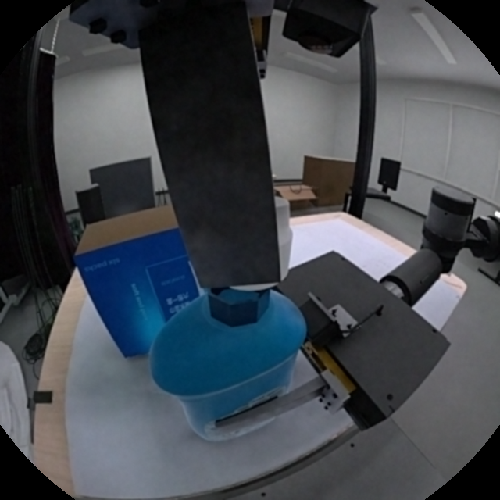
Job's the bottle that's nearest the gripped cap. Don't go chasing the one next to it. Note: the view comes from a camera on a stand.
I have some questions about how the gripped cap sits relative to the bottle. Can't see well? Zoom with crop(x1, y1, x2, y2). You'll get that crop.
crop(180, 200, 340, 360)
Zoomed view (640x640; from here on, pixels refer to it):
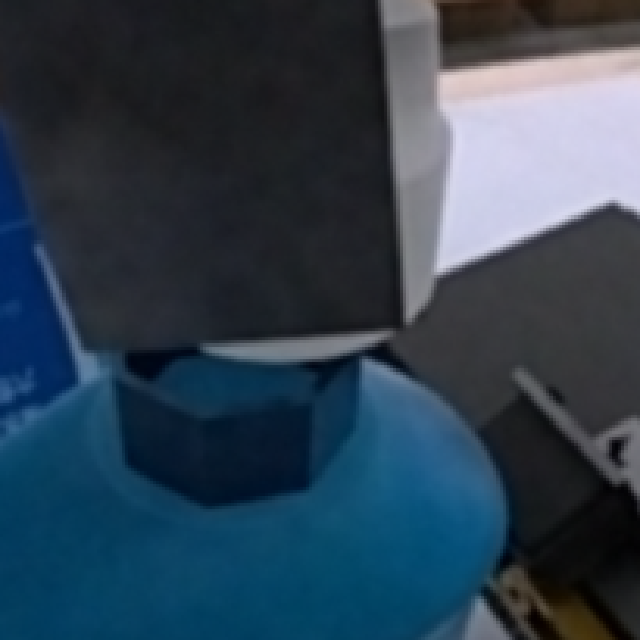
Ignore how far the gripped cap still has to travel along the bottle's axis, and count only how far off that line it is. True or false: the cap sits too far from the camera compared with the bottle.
True
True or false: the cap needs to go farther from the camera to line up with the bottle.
False
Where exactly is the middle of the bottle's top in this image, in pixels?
(230, 327)
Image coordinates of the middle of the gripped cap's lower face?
(281, 261)
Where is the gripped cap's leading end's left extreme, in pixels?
(128, 264)
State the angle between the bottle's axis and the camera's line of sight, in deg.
52
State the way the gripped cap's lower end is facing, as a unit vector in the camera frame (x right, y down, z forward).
[0.01, 0.87, 0.49]
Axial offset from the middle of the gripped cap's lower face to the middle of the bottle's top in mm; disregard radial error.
4 mm
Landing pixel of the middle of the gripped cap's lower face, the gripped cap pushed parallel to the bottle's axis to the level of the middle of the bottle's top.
(280, 295)
